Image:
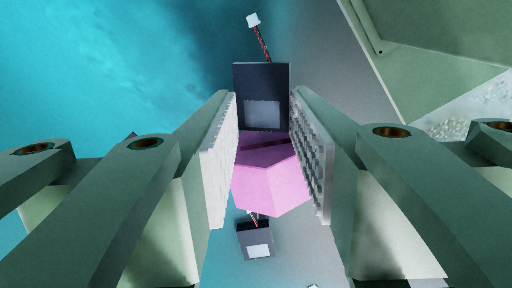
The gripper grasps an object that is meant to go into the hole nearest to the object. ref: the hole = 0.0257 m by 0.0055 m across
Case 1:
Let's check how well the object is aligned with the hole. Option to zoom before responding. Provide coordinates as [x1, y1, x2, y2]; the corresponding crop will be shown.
[150, 0, 380, 230]
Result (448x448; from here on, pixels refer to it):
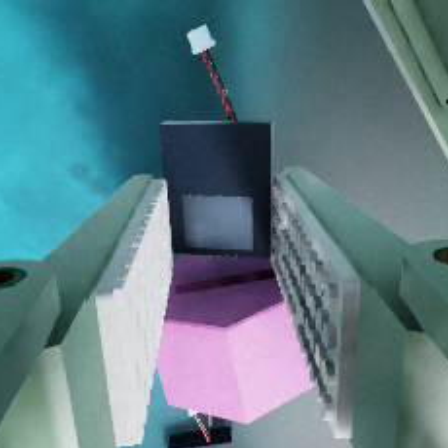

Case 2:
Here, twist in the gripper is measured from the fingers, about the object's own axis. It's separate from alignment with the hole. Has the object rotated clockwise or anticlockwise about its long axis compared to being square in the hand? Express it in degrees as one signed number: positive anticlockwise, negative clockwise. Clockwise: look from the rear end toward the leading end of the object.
-15

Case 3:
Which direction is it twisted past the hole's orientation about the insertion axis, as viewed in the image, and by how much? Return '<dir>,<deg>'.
clockwise,14

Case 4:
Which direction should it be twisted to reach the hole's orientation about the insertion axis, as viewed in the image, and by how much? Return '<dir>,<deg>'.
counterclockwise,14

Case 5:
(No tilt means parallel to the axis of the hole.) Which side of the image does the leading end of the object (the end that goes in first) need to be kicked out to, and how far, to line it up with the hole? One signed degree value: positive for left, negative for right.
-9°

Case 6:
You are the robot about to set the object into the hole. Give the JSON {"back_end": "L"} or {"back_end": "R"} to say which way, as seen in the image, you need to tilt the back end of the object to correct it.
{"back_end": "L"}

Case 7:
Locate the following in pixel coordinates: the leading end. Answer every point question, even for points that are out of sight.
(221, 252)

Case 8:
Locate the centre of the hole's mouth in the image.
(224, 281)

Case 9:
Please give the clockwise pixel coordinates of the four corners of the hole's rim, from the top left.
(174, 285), (275, 268), (277, 277), (173, 295)

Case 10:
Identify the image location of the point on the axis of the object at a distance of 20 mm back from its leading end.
(217, 170)

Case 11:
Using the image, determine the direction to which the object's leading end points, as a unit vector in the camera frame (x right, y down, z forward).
[0.05, 0.90, 0.43]

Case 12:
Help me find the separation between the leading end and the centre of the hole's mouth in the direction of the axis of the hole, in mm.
7.7

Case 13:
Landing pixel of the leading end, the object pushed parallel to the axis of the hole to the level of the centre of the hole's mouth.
(227, 280)

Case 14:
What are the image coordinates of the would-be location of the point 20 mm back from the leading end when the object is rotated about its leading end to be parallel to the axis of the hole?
(204, 171)
